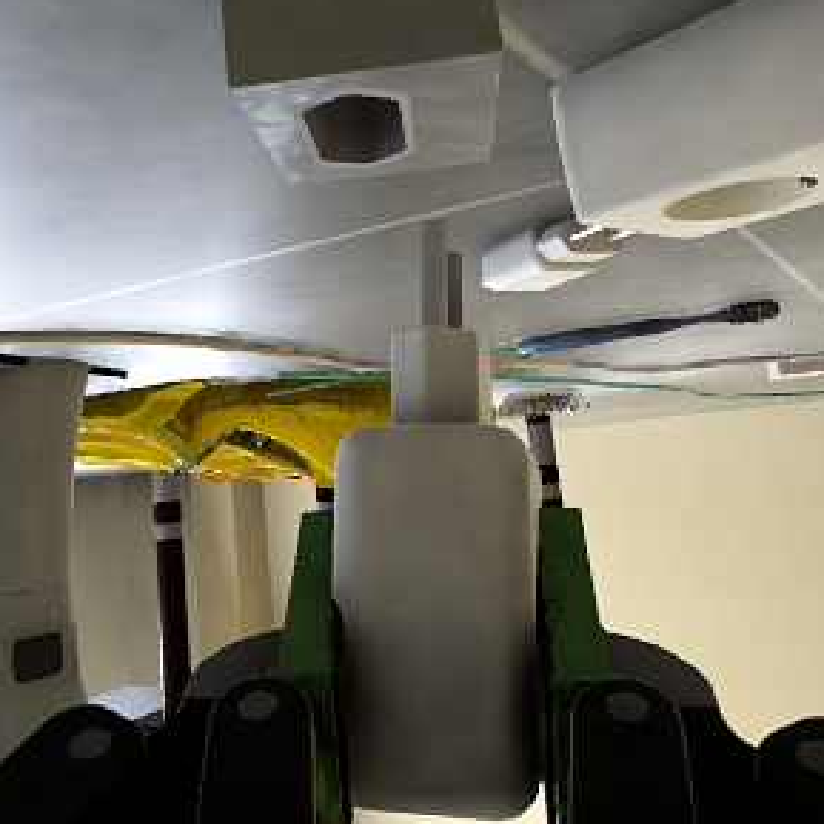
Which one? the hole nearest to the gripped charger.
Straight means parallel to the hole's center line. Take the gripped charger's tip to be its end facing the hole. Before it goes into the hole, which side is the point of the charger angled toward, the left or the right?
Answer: It's angled toward the right.
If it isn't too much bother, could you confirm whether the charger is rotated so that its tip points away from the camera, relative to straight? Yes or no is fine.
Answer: Yes
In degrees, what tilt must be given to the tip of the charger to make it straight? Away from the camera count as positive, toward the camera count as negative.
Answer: -4°
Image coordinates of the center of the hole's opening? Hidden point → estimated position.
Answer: x=357, y=132
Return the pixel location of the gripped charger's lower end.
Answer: x=442, y=239
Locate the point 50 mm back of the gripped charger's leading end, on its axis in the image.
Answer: x=446, y=559
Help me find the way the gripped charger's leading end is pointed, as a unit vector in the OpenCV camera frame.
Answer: [0.02, -0.96, 0.28]
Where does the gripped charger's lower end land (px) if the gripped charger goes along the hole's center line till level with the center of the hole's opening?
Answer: x=428, y=124
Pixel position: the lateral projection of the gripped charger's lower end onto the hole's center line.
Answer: x=369, y=247
